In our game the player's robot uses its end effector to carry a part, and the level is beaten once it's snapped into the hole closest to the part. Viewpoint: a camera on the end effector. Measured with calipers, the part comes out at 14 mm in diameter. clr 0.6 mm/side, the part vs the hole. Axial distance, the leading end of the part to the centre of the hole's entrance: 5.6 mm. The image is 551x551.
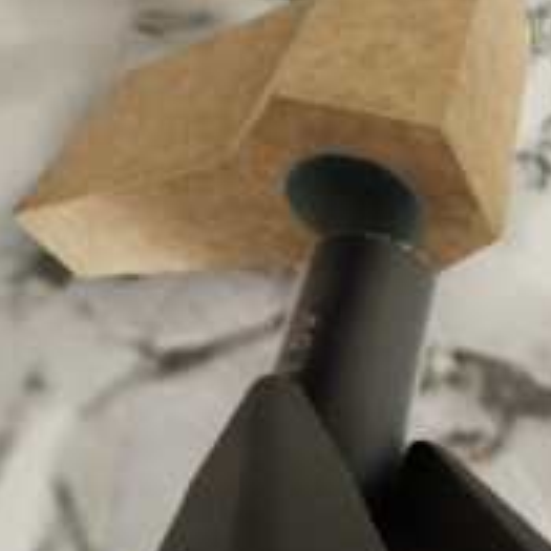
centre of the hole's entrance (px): (350,205)
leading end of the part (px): (374,264)
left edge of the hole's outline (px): (285,183)
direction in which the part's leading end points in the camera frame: [0.31, -0.81, 0.50]
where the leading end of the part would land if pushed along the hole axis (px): (386,225)
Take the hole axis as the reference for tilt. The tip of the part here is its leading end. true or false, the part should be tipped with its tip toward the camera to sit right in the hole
false
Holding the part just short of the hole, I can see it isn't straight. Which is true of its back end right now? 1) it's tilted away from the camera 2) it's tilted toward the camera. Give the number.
1
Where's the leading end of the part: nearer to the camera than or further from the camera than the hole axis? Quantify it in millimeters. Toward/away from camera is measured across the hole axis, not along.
further, 1.4 mm
